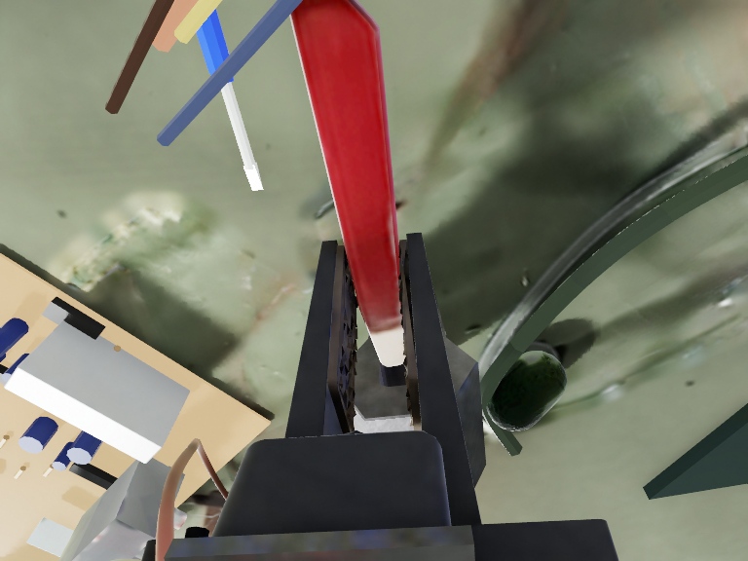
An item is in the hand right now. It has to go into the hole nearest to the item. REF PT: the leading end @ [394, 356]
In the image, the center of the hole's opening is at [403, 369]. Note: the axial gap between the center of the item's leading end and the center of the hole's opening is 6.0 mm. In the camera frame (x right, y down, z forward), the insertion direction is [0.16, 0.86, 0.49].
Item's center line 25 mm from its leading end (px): [381, 289]
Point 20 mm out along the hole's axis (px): [395, 317]
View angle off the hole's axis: 51 deg
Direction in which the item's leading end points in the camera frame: [0.17, 0.85, 0.50]
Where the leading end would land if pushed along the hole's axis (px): [396, 370]
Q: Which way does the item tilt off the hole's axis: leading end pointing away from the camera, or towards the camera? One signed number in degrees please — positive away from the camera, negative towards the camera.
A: 1
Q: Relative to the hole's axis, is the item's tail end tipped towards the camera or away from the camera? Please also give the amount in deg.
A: 1 deg towards
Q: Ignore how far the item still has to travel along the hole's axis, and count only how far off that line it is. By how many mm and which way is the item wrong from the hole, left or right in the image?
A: 2.3 mm left
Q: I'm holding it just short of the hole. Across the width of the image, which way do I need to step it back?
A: To the right.
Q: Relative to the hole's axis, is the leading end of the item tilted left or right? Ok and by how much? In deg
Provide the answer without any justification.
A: 0 deg
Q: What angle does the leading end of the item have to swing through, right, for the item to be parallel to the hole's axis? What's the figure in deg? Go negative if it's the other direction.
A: 0
